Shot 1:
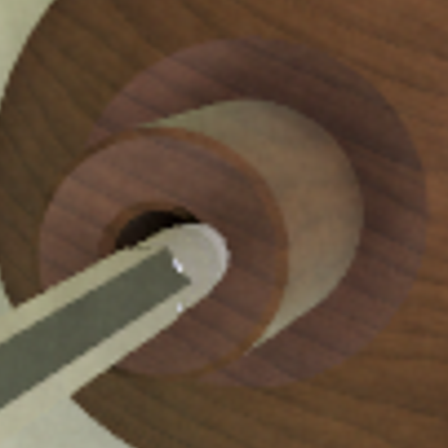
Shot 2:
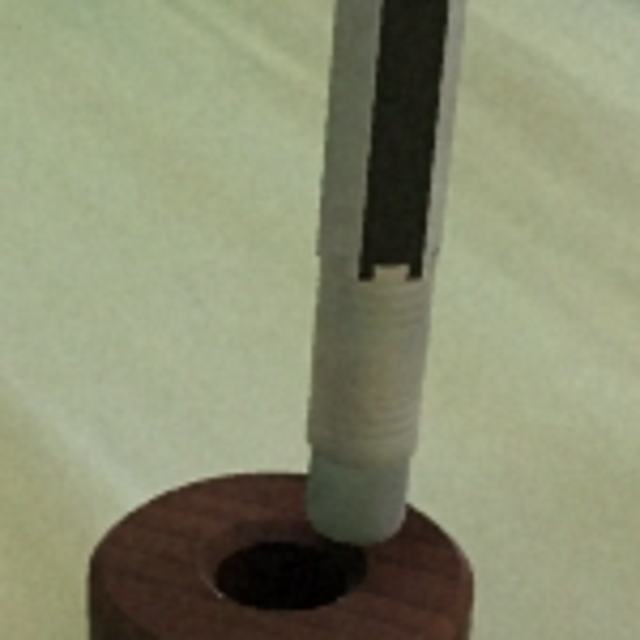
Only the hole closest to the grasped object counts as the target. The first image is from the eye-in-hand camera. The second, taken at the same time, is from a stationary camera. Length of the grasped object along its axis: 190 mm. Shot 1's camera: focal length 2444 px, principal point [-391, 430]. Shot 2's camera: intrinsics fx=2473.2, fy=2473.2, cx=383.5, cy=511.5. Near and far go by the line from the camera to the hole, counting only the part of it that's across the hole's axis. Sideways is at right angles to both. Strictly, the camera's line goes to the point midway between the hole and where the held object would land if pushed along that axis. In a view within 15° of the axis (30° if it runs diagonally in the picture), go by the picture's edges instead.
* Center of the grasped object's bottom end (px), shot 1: [196, 255]
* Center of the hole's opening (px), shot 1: [155, 256]
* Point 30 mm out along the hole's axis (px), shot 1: [65, 299]
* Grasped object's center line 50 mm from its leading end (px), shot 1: [57, 341]
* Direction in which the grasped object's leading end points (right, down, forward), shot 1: [0.43, -0.20, 0.88]
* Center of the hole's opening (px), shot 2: [282, 563]
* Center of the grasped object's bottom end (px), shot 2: [354, 524]
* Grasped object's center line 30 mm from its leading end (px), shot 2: [392, 105]
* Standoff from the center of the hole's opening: 2.7 mm
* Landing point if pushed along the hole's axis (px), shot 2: [352, 557]
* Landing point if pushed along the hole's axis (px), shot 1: [202, 252]

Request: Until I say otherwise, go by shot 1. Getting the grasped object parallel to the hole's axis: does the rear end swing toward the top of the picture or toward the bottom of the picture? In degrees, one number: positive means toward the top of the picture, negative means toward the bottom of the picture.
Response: +1

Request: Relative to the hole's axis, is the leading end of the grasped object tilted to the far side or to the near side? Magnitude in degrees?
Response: Far side, 1°

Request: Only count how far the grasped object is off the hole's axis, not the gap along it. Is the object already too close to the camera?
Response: Yes

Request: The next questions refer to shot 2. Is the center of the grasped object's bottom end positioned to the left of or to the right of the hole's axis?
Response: Right

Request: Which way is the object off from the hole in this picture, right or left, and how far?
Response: Right, 4.7 mm

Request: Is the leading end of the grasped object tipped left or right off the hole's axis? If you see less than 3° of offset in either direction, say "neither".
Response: neither

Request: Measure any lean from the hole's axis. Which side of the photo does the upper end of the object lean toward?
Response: The right.
